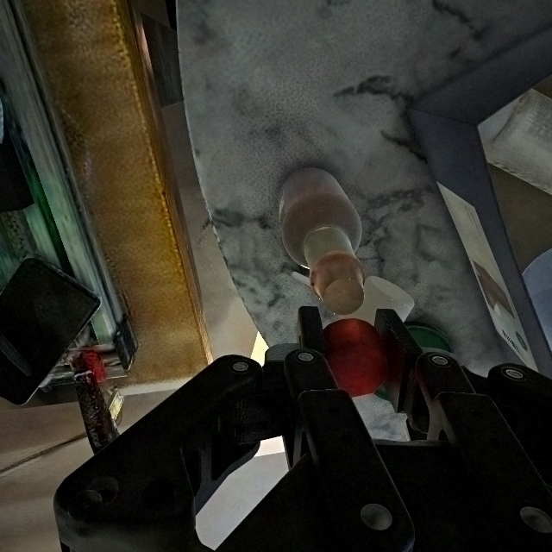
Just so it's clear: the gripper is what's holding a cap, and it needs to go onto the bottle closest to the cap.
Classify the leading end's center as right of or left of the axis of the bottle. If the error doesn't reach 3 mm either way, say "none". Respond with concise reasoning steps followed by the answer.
Leading end at [347, 345], bottle at [343, 297]
Gap along the axis ≈ 32.4 mm
Pushed straight on, it lands at [335, 303]
Its miss has a component of 9.6 px left
Scale that way ≈ 2.32 px/mm
Offset = 9.6 / 2.32 = 4.1 mm
Final answer: left
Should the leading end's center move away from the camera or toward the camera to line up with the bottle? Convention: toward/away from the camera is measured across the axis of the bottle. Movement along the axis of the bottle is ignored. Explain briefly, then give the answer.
Leading end at [347, 345], bottle at [343, 297]
Gap along the axis ≈ 32.4 mm
Pushed straight on, it lands at [335, 303]
Its miss has a component of 3.9 px away from the camera
Scale that way ≈ 2.02 px/mm
Offset = 3.9 / 2.02 = 1.9 mm
Final answer: toward
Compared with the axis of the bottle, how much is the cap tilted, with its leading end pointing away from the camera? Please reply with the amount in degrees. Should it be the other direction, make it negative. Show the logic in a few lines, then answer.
If it were straight, the cap would be seen about 35° from end-on
It's seen about 41° from end-on
Its back end leans 41 - 35 = 6° away from the camera, so its leading end points toward the camera
Final answer: -6
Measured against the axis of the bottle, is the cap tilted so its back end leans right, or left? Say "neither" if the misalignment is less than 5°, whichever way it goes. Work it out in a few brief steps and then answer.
Leading end at [347, 345]
10 mm back along its center line: [351, 363]
If it were straight, that would be at [352, 361]
The difference has a component of 1.4 px left
At about 2.89 px/mm, that's 1.4 / 2.89 = 0.5 mm
Its back end leans asin(0.5 / 10) = 3° that way, so its leading end points right
Final answer: neither
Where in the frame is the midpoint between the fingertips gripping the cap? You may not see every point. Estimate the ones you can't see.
[343, 330]
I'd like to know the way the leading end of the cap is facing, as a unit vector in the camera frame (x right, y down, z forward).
[0.00, -0.51, 0.86]
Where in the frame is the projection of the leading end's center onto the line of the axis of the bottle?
[357, 337]
